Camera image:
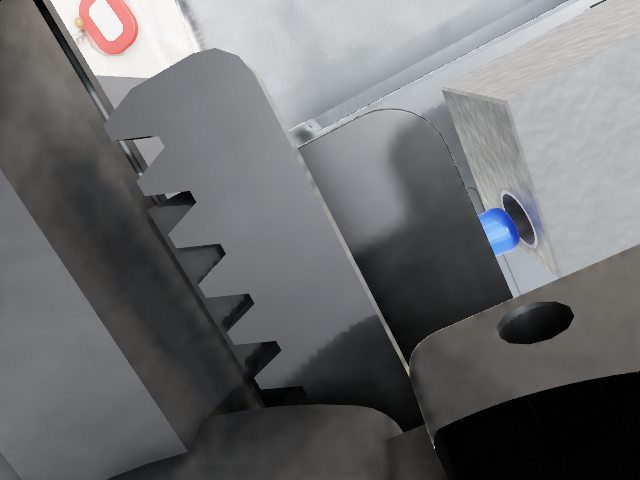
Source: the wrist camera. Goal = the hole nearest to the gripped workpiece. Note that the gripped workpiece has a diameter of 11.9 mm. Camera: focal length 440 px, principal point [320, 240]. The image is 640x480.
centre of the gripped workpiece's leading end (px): [510, 225]
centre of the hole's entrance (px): [518, 219]
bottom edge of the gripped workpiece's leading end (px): [520, 245]
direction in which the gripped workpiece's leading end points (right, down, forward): [0.89, -0.44, -0.13]
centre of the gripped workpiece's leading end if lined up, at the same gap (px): [512, 222]
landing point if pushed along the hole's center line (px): [515, 222]
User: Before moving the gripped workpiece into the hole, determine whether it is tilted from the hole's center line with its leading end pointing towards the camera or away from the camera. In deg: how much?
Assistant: 1° towards
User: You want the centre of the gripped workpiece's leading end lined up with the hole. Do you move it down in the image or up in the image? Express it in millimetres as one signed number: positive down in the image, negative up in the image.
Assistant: -0.5
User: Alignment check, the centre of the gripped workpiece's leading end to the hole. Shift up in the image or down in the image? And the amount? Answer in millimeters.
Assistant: 0.5 mm up
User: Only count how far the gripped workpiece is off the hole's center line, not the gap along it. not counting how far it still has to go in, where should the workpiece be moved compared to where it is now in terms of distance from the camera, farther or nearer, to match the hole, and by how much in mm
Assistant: nearer, 3.2 mm
